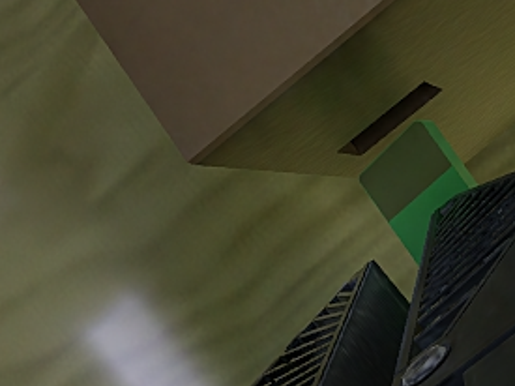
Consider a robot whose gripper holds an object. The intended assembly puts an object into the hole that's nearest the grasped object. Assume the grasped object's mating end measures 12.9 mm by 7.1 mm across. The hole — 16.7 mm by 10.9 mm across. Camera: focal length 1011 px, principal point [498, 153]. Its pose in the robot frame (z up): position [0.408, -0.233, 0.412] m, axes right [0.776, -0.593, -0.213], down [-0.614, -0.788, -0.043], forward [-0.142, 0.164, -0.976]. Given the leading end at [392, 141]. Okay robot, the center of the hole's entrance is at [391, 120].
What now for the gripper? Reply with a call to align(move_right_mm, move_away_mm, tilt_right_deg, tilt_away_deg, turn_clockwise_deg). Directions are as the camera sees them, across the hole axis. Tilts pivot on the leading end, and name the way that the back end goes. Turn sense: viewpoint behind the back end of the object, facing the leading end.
align(1.7, 0.4, 1, -6, 1)

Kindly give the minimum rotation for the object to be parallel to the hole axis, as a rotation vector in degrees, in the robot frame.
[-6, 0, 2]

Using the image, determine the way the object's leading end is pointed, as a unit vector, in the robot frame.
[0.04, 0.99, 0.10]

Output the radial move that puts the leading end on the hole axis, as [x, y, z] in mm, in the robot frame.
[1.6, 0.0, -0.7]

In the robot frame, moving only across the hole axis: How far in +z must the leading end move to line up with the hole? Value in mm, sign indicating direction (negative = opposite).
-0.7

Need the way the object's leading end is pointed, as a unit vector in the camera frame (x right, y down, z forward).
[-0.58, -0.81, 0.06]

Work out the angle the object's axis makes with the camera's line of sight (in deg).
83

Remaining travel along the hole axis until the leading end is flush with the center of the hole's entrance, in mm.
2.8 mm

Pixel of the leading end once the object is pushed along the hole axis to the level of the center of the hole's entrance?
[381, 126]

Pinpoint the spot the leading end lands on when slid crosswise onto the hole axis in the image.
[402, 135]
